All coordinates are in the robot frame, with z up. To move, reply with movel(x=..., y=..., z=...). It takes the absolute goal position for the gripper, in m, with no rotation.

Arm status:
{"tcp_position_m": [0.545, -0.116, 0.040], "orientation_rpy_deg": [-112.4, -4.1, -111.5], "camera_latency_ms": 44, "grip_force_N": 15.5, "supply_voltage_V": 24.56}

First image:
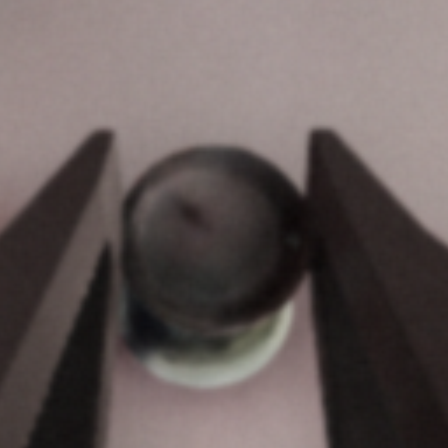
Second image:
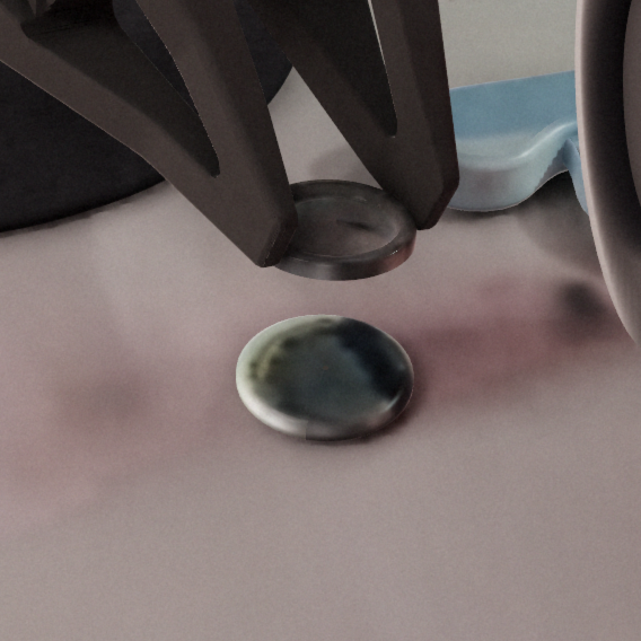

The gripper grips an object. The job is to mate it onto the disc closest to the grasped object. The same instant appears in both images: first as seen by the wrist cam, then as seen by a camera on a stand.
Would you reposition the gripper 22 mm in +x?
movel(x=0.567, y=-0.116, z=0.040)

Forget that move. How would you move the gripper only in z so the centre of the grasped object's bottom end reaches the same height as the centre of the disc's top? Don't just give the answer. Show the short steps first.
Now at [0.545, -0.116, 0.040]
Move by [0.000, 0.000, -0.029]
x: 0.545 + 0.000 = 0.545
y: -0.116 + 0.000 = -0.116
z: 0.040 - 0.029 = 0.011
Final answer: movel(x=0.545, y=-0.116, z=0.011)
